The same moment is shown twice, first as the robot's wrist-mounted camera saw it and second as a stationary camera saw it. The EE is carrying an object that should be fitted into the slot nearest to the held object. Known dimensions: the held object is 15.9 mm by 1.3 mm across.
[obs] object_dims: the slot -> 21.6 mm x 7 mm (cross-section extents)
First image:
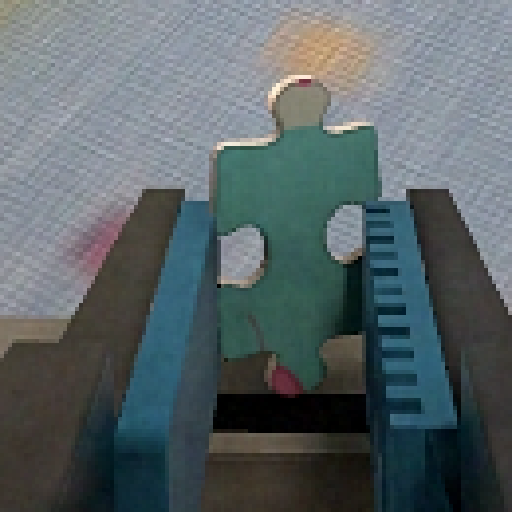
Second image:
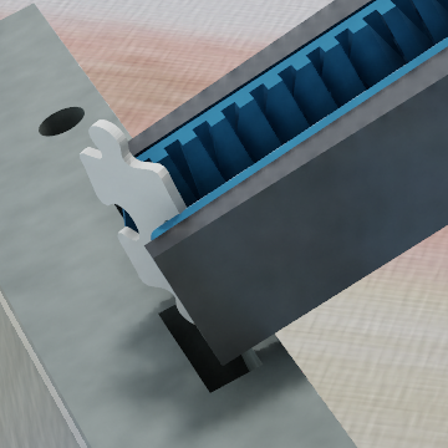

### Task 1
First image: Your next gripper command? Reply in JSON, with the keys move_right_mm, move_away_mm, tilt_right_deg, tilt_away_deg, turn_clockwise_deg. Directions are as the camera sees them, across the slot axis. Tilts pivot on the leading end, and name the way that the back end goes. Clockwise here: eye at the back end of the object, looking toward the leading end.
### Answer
{"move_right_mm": -0.4, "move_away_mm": 0.1, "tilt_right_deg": 0, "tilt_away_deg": 0, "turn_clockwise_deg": 25}

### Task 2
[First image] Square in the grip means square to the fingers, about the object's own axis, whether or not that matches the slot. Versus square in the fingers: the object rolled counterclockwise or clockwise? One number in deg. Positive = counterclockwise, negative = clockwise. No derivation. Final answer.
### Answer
25

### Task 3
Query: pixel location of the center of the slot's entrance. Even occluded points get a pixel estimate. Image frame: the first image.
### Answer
(291, 412)

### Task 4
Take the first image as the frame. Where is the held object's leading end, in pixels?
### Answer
(295, 392)

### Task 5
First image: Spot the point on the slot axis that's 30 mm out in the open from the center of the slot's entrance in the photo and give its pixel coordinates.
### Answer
(289, 94)

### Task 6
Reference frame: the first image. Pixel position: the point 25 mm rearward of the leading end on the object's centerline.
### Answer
(295, 126)

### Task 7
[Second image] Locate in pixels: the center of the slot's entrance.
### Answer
(209, 338)

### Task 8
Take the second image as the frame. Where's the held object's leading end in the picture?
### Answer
(202, 322)

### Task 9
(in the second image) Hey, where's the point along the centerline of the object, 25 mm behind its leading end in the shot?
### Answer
(118, 153)

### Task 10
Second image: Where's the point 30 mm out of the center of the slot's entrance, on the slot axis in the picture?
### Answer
(110, 134)

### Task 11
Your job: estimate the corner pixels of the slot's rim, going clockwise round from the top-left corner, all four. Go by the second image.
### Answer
(158, 313), (208, 286), (263, 364), (210, 393)

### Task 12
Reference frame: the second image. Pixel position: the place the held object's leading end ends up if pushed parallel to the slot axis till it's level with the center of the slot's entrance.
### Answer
(209, 336)

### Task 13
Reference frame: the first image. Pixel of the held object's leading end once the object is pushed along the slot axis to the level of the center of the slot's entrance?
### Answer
(295, 413)

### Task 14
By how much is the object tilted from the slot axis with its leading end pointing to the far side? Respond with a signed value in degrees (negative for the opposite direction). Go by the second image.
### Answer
0
